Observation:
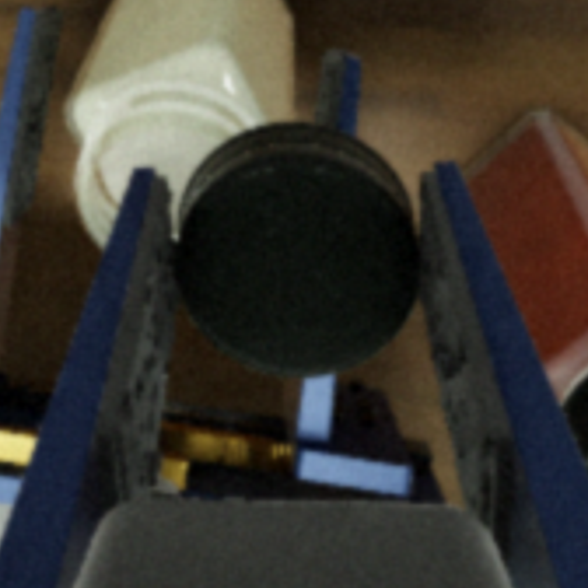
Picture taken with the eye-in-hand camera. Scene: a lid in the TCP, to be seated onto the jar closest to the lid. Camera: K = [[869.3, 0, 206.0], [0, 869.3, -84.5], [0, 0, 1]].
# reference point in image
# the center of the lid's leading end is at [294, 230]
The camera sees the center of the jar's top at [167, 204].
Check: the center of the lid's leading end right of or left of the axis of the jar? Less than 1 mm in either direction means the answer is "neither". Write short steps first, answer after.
Leading end at [294, 230], jar at [167, 204]
Gap along the axis ≈ 10.5 mm
Pushed straight on, it lands at [294, 193]
Its miss has a component of 124.7 px right
Scale that way ≈ 5.32 px/mm
Offset = 124.7 / 5.32 = 23.4 mm
Answer: Right
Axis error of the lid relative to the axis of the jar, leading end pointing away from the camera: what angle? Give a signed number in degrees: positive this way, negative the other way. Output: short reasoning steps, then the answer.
Leading end at [294, 230]
10 mm back along its center line: [296, 263]
If it were straight, that would be at [295, 269]
The difference has a component of 5.9 px closer to the camera
At about 5.04 px/mm, that's 5.9 / 5.04 = 1.2 mm
Its tail end leans asin(1.2 / 10) = 7° that way, so its leading end points farther from the camera
Answer: 7
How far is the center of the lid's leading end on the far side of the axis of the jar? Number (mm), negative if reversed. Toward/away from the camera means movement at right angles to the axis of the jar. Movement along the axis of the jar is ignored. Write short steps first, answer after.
Leading end at [294, 230], jar at [167, 204]
Gap along the axis ≈ 10.5 mm
Pushed straight on, it lands at [294, 193]
Its miss has a component of 24.4 px closer to the camera
Scale that way ≈ 4.51 px/mm
Offset = 24.4 / 4.51 = 5.4 mm
Answer: -5.4
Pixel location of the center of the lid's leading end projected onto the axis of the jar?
[160, 240]
